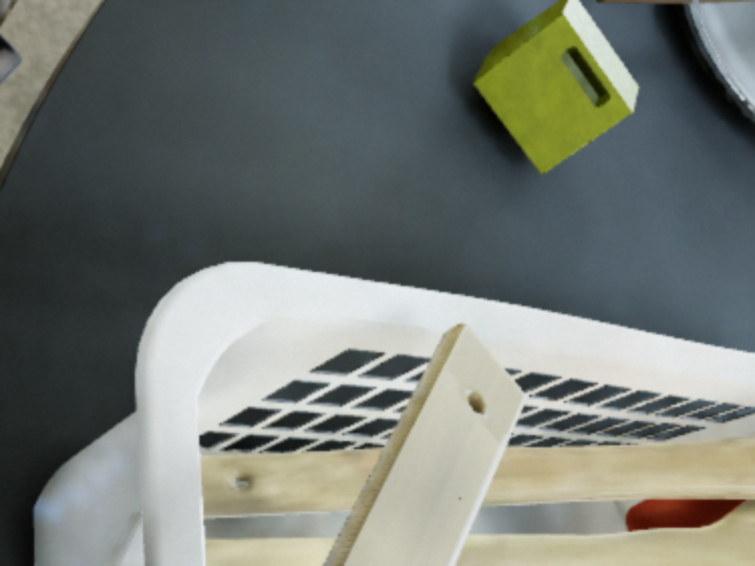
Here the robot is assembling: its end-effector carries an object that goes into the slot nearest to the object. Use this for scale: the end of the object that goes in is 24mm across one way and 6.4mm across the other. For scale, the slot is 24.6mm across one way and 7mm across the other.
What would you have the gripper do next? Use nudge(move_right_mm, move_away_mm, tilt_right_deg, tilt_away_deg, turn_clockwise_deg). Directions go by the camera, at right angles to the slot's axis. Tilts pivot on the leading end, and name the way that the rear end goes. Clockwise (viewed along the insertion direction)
nudge(-0.1, 2.7, 5, -1, 1)
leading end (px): (487, 363)
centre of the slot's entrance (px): (585, 77)
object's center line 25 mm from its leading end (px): (457, 421)
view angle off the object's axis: 32.2°
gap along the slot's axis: 221.3 mm
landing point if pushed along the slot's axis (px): (588, 70)
